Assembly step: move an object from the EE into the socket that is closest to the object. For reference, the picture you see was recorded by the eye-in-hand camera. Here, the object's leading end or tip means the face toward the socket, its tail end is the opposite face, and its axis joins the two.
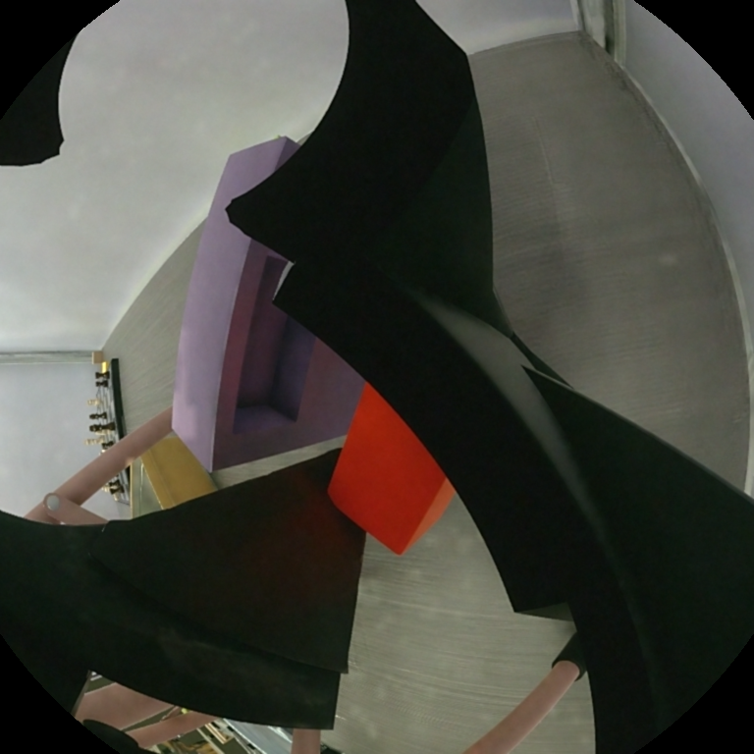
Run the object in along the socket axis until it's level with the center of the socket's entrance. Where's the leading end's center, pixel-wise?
(303, 375)
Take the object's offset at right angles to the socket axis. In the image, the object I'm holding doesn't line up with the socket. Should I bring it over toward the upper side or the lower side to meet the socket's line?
upper
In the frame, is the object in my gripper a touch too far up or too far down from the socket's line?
down
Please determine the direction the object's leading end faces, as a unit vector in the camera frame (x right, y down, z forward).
[-0.76, -0.43, 0.49]
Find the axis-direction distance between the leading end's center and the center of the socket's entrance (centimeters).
3.0 cm
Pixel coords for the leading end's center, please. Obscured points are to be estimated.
(380, 413)
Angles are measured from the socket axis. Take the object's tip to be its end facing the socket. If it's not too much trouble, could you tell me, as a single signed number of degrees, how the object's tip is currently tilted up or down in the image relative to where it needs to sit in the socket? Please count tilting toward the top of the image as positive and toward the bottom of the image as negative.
+6°
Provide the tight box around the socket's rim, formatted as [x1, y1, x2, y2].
[231, 249, 333, 435]
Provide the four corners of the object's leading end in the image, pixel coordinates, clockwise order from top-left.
(387, 318), (433, 329), (374, 473), (323, 497)
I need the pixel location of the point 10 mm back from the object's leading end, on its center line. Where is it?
(410, 431)
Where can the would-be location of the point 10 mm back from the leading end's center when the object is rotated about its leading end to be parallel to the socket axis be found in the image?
(412, 428)
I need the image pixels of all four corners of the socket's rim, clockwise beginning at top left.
(268, 249), (333, 271), (296, 423), (231, 435)
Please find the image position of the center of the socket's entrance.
(282, 348)
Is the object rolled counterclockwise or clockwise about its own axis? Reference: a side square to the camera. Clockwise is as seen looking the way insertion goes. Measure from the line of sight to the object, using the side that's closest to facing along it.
counterclockwise
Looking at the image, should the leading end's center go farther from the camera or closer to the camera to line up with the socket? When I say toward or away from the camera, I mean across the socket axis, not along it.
closer
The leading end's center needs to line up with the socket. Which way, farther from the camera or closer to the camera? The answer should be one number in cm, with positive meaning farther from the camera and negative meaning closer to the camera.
-1.3
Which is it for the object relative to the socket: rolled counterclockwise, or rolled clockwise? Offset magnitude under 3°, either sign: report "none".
none
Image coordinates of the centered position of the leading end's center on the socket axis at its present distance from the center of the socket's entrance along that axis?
(364, 385)
